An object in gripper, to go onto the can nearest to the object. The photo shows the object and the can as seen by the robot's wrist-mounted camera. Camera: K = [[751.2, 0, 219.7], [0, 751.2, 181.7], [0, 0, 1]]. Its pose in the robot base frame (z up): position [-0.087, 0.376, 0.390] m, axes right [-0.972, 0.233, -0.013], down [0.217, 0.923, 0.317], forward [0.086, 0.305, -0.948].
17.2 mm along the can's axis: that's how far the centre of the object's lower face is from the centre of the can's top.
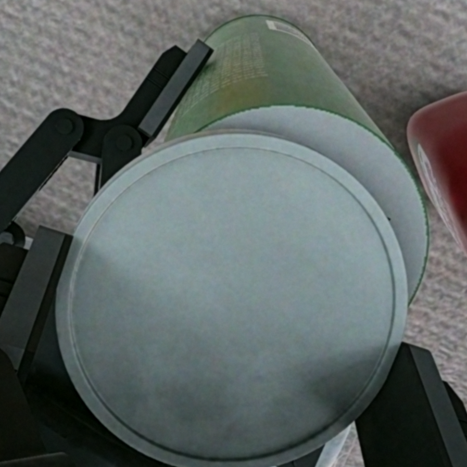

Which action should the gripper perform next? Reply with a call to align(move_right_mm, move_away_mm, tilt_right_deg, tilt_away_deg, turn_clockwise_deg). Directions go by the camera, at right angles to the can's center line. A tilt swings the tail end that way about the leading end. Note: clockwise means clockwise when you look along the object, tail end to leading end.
align(11.6, -2.5, -7, 8, 0)
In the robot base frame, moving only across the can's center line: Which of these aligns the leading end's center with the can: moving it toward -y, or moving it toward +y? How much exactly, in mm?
-y, 0.7 mm
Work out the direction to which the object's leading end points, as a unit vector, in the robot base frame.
[0.14, 0.12, -0.98]
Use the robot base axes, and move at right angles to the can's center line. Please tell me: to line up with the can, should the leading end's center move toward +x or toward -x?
-x
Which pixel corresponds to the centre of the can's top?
[281, 248]
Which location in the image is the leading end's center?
[231, 297]
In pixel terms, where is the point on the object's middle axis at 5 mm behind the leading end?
[233, 305]
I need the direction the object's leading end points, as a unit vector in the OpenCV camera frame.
[-0.10, -0.17, 0.98]
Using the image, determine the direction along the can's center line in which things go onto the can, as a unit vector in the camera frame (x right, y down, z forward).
[0.01, -0.32, 0.95]
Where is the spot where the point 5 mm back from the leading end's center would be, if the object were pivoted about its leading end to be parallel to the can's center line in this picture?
[231, 308]
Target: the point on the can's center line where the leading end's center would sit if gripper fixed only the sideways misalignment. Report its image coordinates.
[286, 282]
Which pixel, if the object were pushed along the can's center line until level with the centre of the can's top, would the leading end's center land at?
[231, 262]
